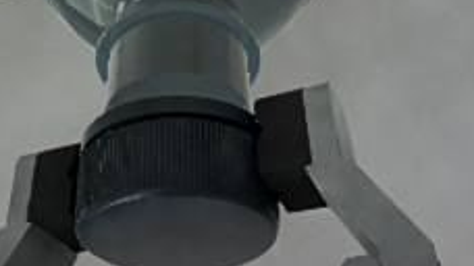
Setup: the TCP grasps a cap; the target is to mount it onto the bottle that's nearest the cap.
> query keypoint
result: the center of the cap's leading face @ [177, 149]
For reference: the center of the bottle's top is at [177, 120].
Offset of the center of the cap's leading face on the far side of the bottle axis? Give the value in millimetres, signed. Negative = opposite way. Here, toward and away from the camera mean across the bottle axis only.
-5.1
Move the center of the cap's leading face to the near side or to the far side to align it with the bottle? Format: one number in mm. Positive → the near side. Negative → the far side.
-5.1
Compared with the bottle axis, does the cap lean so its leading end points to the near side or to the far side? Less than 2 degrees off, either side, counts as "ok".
Near side
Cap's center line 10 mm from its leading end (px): [177, 195]
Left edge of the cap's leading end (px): [81, 149]
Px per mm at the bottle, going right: 4.5
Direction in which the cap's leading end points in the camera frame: [0.00, -0.77, 0.64]
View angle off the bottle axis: 53.4 degrees
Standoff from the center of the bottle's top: 11.0 mm
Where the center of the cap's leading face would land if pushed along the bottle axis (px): [177, 106]
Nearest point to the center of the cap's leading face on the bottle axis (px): [177, 163]
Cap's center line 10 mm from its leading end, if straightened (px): [177, 193]
